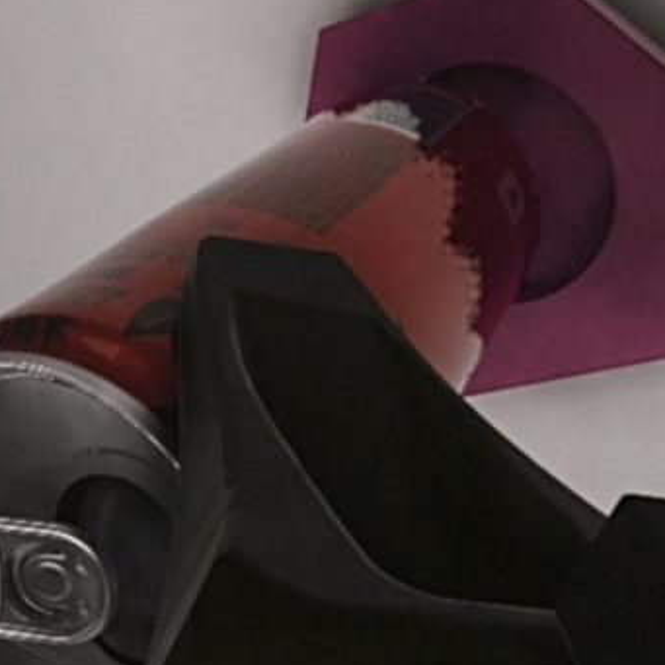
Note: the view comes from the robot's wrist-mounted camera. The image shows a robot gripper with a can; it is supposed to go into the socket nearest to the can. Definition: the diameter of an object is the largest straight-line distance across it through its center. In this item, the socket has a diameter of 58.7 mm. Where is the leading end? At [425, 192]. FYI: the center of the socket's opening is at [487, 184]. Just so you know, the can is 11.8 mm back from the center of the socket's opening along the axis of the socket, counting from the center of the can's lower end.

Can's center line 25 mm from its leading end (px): [391, 227]
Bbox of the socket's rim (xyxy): [371, 62, 615, 305]
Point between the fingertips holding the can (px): [184, 436]
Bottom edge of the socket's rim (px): [485, 303]
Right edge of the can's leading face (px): [540, 205]
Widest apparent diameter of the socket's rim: 254 px
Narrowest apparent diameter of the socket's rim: 232 px
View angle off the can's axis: 24.8 degrees
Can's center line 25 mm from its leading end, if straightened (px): [394, 219]
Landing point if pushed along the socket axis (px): [438, 180]

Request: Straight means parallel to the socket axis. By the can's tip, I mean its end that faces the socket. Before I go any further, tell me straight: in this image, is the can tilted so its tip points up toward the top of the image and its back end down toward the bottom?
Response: Yes

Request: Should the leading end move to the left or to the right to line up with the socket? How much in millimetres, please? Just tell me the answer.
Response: 12 mm right

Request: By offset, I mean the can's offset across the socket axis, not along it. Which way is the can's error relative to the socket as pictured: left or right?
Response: Left

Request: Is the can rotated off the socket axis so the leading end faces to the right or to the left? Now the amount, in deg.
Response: 1.7 degrees right
